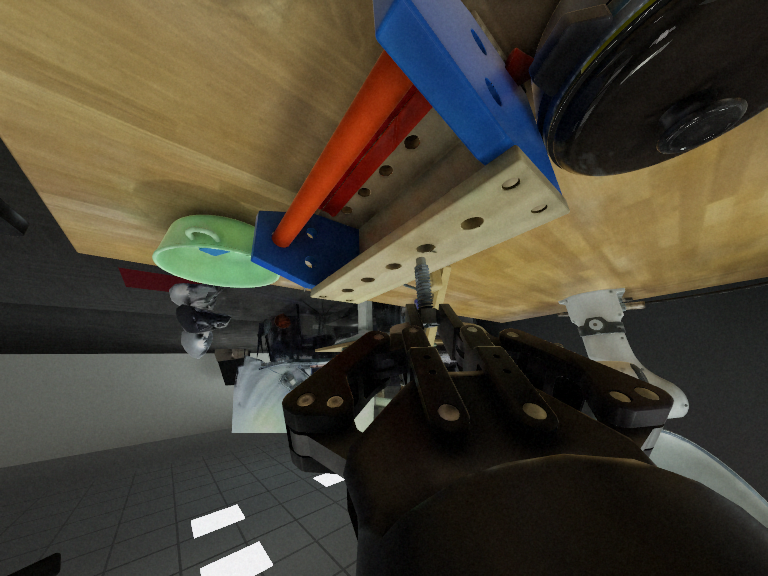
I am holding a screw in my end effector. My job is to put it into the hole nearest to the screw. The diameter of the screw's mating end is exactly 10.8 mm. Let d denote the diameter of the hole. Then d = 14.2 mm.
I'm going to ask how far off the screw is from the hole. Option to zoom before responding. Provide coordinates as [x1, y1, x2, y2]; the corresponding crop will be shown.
[390, 230, 490, 330]
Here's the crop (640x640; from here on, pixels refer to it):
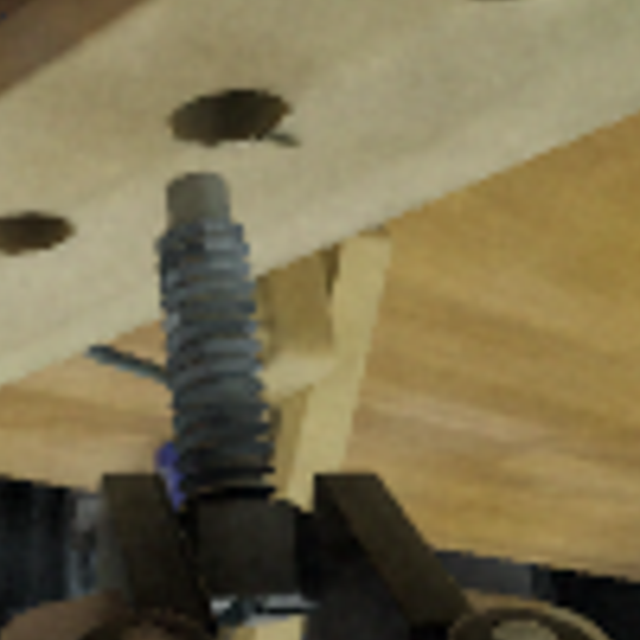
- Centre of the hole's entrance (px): x=228, y=119
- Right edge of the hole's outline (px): x=288, y=110
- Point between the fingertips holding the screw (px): x=232, y=556
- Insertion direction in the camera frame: [-0.06, -0.95, 0.32]
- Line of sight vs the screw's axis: 65°
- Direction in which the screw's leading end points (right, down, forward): [-0.04, -0.94, 0.33]
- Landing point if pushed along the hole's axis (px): x=188, y=116
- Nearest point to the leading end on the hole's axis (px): x=236, y=185
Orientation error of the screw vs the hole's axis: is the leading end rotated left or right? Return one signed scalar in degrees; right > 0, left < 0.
1
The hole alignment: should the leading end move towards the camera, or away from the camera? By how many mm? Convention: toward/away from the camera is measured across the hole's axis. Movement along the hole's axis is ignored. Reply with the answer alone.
2.3 mm away
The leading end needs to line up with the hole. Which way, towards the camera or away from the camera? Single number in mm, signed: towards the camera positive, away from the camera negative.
-2.3
